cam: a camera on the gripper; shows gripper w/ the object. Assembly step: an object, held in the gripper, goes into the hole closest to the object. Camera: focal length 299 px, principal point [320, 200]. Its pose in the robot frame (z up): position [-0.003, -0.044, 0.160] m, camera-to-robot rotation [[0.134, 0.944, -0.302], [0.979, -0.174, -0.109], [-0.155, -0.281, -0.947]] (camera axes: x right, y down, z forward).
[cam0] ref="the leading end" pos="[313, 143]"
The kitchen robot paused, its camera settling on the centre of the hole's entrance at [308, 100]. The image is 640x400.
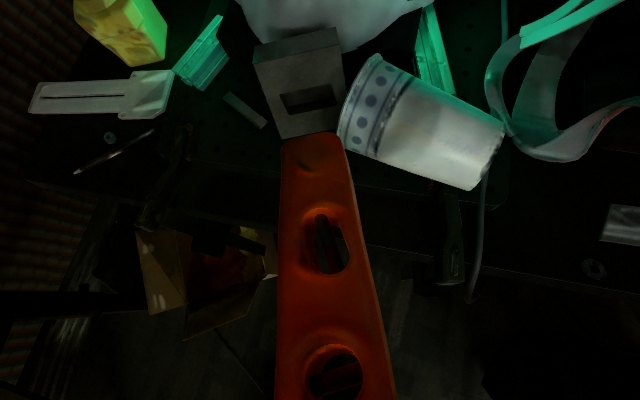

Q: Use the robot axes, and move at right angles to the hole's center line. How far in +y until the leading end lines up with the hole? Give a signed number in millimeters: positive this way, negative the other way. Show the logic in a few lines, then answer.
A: Move right ≈ -0.7 mm, along [0.05, 0.99, -0.14]
Move away from the camera ≈ -0.1 mm, along [0.35, -0.15, -0.92]
y: -0.7 × 0.99 + -0.1 × -0.15 = -0.7 mm
Answer: -0.7
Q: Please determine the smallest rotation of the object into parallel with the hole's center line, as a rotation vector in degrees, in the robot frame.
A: [0, 0, 0]
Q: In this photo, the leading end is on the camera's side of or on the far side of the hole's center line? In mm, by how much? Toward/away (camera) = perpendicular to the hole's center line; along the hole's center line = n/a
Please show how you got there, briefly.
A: Leading end at [313, 143], hole at [308, 100]
Gap along the axis ≈ 48.7 mm
Pushed straight in, it lands at [309, 100]
Its miss has a component of 0.1 px away from the camera
Scale that way ≈ 1.2 px/mm
Offset = 0.1 / 1.2 = 0.1 mm
Answer: far side, 0.1 mm
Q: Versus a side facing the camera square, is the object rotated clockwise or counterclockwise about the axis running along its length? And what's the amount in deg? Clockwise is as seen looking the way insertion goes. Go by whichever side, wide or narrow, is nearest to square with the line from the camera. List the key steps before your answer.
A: Across its leading end, its midline runs from [293, 147] to [333, 140]
Square to the camera, that would run from [293, 145] to [333, 142]
So it's rolled about 7° counterclockwise
Answer: counterclockwise, 7°
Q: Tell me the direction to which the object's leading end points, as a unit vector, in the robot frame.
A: [-0.93, -0.01, -0.36]
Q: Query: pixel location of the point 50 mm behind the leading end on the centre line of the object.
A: [319, 206]
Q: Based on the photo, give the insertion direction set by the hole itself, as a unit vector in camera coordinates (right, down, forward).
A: [-0.07, -0.78, 0.62]
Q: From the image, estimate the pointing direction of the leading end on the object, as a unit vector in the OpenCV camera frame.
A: [-0.08, -0.78, 0.62]
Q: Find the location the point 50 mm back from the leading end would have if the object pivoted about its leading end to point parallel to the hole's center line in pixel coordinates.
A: [318, 206]
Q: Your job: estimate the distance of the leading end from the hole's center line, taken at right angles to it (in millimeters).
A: 0.7 mm
